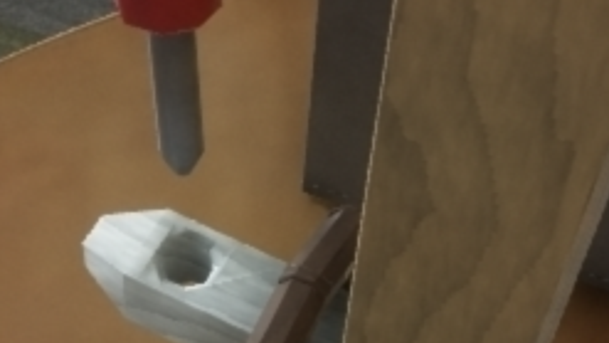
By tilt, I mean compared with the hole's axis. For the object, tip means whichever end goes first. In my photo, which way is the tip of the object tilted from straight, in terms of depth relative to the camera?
Toward the camera
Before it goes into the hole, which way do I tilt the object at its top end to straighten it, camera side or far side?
Camera side
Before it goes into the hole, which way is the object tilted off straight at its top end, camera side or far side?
Far side
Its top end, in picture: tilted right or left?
left
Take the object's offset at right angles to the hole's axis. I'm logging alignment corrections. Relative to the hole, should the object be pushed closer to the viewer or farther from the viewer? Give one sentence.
It should be pushed closer to the viewer.
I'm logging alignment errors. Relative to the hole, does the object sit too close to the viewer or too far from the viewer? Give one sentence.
It sits too far from the viewer.
